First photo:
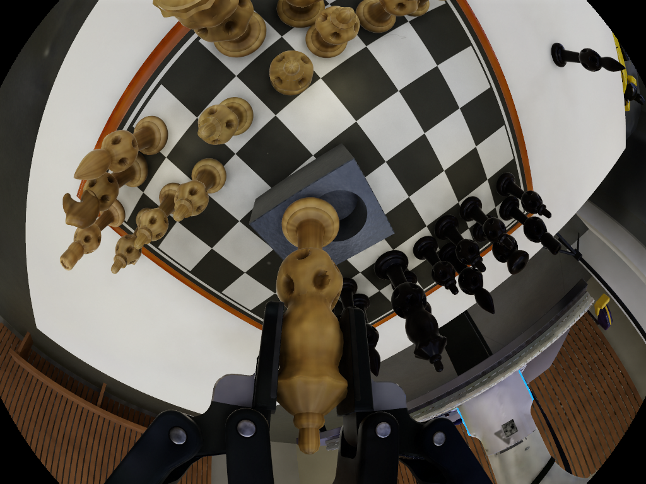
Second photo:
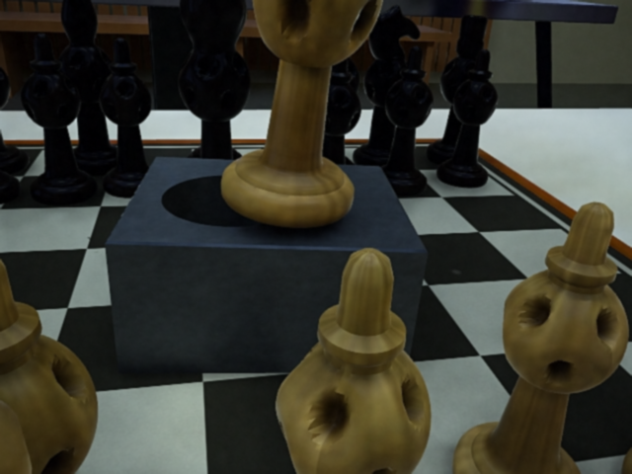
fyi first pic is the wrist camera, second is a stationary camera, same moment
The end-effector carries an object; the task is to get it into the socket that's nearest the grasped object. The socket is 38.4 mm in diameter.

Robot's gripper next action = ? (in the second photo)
Swing the object's back end 3.3° left and 2.8° to the far side, pivoting on its leading end. Shift the object 0.015 m left and 0.010 m to the far side. Then guide it straight in.
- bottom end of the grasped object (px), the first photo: (310, 222)
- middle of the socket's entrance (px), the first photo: (338, 217)
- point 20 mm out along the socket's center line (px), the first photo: (344, 234)
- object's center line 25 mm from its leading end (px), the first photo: (310, 245)
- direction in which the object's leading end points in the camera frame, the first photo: [-0.04, -0.58, 0.82]
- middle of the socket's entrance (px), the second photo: (231, 198)
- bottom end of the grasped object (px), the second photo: (286, 198)
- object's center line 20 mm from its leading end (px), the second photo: (295, 126)
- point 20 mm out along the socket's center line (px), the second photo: (231, 129)
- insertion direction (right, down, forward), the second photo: [-0.07, 0.90, 0.43]
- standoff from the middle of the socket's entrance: 0.005 m
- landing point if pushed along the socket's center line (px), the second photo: (285, 214)
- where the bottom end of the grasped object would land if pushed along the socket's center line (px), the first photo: (310, 218)
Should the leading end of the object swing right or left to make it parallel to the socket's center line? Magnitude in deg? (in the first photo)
left, 4.1°
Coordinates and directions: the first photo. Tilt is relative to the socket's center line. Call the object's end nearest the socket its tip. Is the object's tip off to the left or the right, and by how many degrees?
The right, 4.1°
